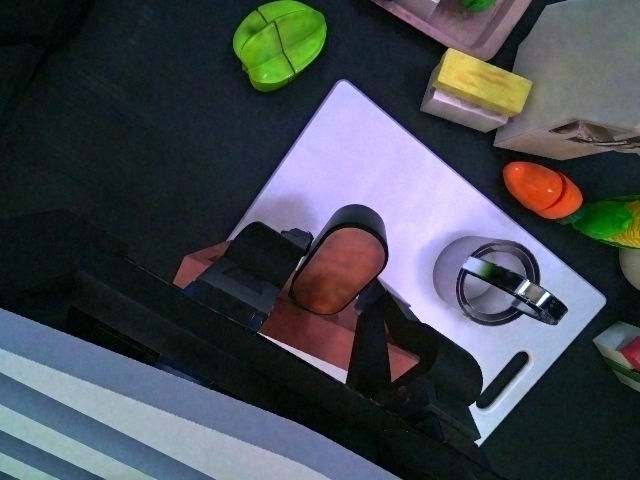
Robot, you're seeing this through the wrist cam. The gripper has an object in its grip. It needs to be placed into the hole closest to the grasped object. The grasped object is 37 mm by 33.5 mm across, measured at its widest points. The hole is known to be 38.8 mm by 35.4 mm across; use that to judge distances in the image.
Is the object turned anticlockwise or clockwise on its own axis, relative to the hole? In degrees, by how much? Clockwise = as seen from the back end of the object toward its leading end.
3° clockwise
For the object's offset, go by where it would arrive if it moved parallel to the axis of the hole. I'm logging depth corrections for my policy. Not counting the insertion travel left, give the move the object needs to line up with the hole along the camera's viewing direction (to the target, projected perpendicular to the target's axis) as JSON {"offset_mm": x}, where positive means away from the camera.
{"offset_mm": 10.7}
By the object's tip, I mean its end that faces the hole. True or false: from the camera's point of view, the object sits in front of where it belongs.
True
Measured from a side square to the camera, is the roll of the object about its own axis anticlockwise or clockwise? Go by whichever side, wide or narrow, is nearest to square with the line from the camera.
Anticlockwise
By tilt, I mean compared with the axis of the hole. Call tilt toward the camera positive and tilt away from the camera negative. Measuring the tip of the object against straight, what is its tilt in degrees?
-23°
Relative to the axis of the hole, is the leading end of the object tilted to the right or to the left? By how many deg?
10° left
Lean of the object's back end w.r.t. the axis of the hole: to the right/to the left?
Right
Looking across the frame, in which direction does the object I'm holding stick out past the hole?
To the left.
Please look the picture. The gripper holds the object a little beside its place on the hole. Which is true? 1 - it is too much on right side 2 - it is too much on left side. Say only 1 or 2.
2
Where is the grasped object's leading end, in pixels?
[311, 292]
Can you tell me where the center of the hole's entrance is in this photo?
[313, 298]
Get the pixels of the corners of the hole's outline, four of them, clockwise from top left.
[291, 280], [333, 299], [339, 320], [287, 296]
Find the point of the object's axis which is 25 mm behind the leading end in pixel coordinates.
[330, 269]
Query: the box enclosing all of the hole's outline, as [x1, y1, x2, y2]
[287, 280, 339, 320]
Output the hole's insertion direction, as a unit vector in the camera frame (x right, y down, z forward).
[-0.45, 0.89, 0.09]
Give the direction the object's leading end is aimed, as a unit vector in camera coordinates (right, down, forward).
[-0.51, 0.71, 0.48]
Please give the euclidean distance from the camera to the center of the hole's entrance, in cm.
17.0 cm
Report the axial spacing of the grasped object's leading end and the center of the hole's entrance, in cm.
0.67
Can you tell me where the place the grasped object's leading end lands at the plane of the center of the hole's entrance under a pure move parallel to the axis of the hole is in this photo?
[307, 301]
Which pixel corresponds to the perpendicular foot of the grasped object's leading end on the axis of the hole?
[317, 290]
